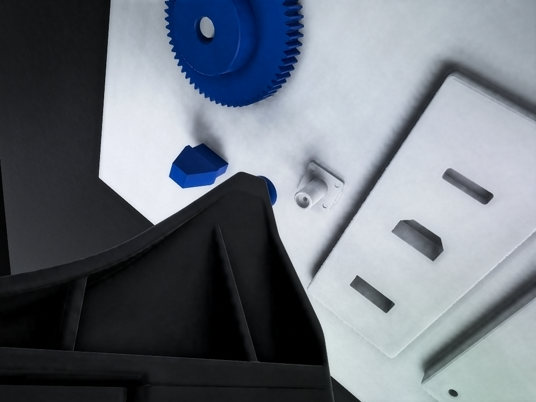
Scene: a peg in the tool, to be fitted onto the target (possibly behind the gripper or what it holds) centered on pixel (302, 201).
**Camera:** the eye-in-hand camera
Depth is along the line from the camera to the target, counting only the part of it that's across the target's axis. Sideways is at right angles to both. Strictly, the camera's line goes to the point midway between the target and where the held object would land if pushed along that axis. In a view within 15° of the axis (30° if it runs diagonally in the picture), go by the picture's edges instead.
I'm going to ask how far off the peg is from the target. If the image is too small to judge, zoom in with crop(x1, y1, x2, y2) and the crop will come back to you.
crop(200, 130, 330, 260)
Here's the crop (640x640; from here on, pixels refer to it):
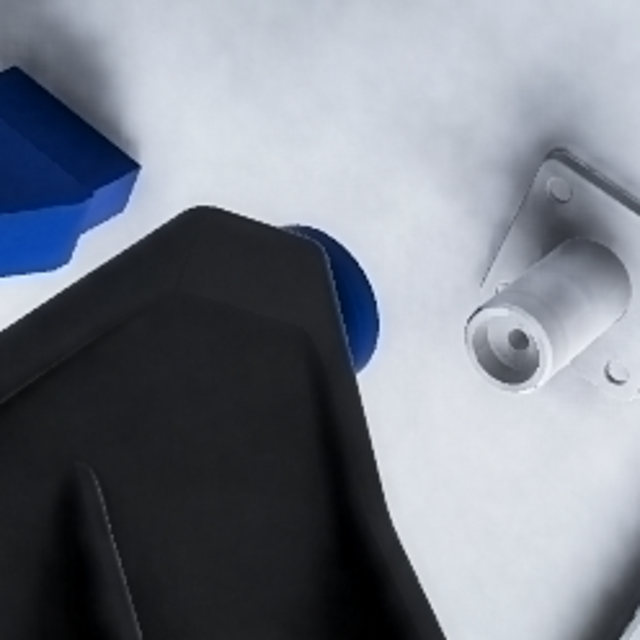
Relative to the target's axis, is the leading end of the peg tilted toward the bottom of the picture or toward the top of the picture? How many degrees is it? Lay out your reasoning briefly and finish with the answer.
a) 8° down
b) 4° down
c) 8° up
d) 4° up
Leading end at (313, 303)
10 mm back along its center line: (239, 343)
If it were straight, that would be at (244, 350)
The difference has a component of 8.3 px toward the top of the picture
At about 12.38 px/mm, that's 8.3 / 12.38 = 0.7 mm
Its rear end leans asin(0.7 / 10) = 4° that way, so its leading end points toward the bottom of the picture
Final answer: b
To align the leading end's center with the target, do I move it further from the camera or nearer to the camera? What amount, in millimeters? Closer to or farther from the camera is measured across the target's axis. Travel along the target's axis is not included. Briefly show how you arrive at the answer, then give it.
Leading end at (313, 303), target at (505, 350)
Gap along the axis ≈ 5.0 mm
Pushed straight on, it lands at (346, 280)
Its miss has a component of 85.8 px further from the camera
Scale that way ≈ 9.05 px/mm
Offset = 85.8 / 9.05 = 9.5 mm
Final answer: Nearer, 9.5 mm
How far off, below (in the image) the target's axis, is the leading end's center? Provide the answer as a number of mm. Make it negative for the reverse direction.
-12.8
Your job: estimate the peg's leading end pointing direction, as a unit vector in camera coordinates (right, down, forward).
[0.59, -0.34, 0.73]
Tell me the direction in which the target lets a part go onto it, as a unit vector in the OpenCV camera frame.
[0.55, -0.40, 0.73]
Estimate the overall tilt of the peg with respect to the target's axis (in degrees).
4°
